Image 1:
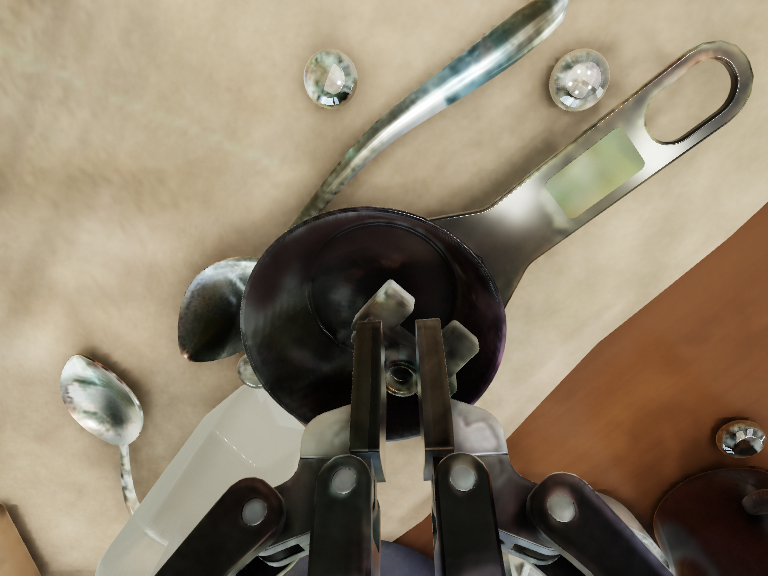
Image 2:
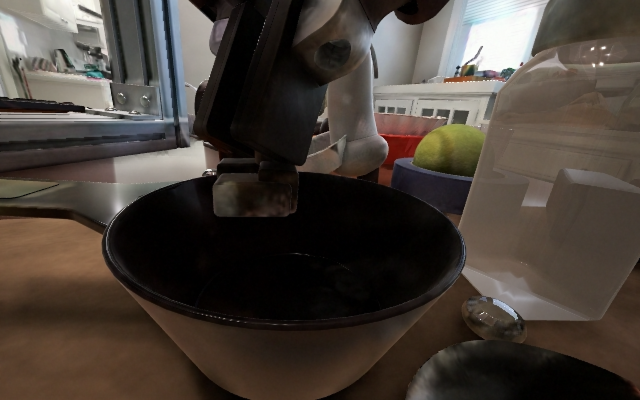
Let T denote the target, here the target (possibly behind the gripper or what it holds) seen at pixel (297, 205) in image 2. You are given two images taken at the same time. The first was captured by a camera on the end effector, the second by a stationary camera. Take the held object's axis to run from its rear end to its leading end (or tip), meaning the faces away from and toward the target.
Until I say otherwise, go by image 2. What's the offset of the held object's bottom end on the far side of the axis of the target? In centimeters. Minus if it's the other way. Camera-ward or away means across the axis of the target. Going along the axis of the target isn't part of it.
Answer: 0.91

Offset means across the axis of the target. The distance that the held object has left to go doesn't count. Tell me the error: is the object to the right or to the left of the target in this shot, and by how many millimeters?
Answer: To the left, 13.5 millimeters

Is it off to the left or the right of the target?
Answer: left
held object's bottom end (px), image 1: (418, 332)
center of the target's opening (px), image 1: (370, 339)
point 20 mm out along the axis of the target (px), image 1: (362, 372)
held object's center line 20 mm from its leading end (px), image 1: (415, 365)
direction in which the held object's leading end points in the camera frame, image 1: [0.11, -0.40, 0.91]
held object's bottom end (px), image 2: (254, 193)
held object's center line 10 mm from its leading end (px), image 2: (254, 162)
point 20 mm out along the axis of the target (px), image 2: (301, 138)
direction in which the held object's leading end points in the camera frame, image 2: [-0.10, 0.93, 0.34]
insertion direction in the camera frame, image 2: [-0.08, 0.94, 0.34]
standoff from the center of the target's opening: 0.06 cm
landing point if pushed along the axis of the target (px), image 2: (254, 194)
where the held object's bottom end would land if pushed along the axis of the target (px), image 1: (418, 331)

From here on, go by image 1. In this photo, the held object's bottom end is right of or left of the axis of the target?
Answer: right

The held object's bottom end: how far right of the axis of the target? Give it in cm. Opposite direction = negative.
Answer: 1.53

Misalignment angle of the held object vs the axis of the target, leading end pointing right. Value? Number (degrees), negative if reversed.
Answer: 1
